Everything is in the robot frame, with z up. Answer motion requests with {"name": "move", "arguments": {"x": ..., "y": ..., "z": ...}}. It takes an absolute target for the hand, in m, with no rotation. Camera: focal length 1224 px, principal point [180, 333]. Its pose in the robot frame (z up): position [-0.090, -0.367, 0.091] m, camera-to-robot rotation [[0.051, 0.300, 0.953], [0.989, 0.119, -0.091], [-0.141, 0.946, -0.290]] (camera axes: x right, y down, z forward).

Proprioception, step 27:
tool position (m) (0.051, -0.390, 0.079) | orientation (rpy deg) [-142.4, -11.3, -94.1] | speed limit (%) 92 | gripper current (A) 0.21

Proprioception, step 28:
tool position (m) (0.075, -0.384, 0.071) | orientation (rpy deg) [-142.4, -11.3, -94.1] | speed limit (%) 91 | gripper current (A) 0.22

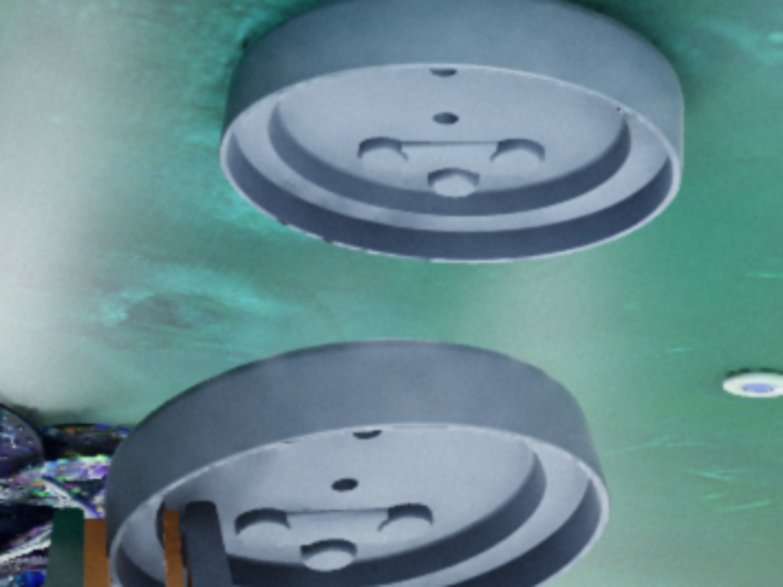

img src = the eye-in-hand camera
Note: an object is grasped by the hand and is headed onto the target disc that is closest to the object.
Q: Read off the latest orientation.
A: [-142.4, -11.3, -94.1]
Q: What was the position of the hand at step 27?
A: (0.051, -0.390, 0.079)
